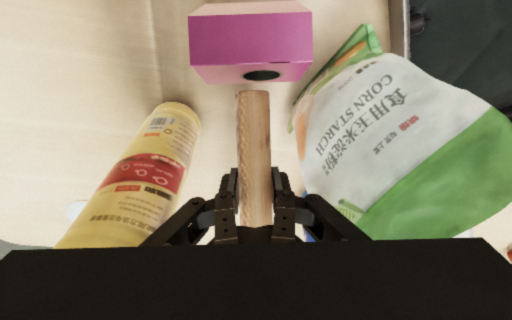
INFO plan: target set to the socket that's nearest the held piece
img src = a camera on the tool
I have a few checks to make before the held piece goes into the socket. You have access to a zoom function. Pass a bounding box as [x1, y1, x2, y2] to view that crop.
[170, 60, 380, 270]
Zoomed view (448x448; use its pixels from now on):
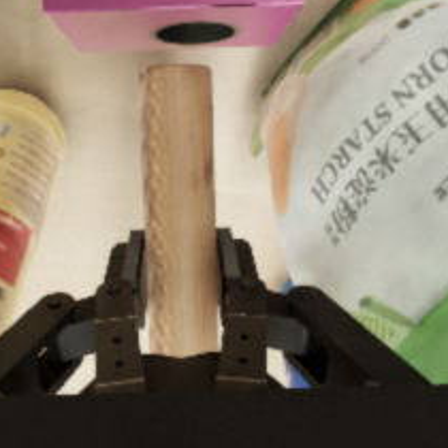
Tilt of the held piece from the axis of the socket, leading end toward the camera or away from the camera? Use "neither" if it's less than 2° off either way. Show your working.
If it were straight, the held piece would be seen about 78° from end-on
It's seen about 83° from end-on
Its tail end leans 83 - 78 = 5° away from the camera, so its leading end points toward the camera
Answer: Toward
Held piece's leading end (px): (174, 68)
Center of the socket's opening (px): (195, 34)
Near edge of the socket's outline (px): (195, 22)
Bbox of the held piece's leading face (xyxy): [137, 63, 212, 73]
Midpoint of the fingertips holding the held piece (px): (181, 256)
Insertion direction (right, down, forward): [-0.04, -1.00, -0.07]
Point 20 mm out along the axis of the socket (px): (196, 89)
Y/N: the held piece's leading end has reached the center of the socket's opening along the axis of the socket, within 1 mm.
No
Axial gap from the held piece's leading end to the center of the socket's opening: 12.4 mm
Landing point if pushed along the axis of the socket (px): (173, 34)
